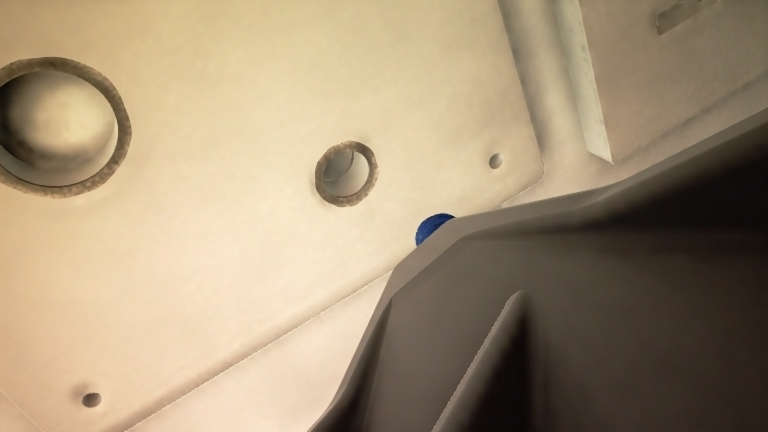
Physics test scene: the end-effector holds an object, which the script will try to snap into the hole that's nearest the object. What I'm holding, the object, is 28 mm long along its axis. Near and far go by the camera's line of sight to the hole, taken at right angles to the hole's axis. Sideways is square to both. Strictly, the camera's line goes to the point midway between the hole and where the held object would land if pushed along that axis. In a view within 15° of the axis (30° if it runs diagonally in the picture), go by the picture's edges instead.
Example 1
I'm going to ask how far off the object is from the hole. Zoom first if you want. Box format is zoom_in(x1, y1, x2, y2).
zoom_in(290, 60, 550, 320)
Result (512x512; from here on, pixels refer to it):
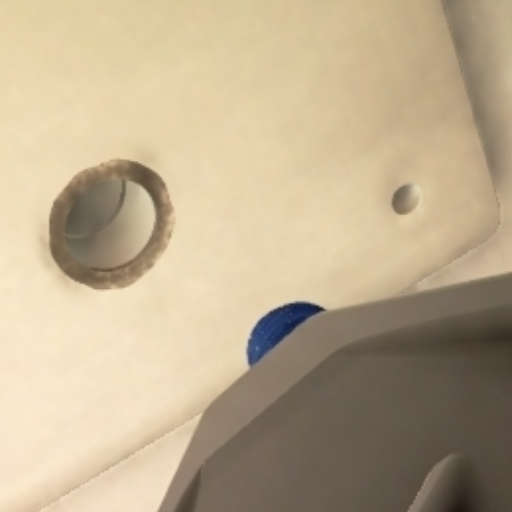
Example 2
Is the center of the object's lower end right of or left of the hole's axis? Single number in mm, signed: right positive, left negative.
3.8
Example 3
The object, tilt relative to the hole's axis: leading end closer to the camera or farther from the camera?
Farther
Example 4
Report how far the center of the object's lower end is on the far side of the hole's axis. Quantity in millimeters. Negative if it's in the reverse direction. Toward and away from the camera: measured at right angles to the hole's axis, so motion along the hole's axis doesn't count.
4.6
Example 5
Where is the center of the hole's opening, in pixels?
x=111, y=226
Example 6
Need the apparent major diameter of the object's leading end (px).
102
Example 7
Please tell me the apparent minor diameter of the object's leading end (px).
93
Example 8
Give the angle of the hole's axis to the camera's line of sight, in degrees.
30
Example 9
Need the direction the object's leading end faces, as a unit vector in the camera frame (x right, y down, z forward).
[-0.12, -0.29, 0.95]
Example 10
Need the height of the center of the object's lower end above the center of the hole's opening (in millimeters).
26.4
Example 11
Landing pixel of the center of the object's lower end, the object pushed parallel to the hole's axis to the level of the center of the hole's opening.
x=170, y=227
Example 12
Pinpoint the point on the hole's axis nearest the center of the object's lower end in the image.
x=228, y=348
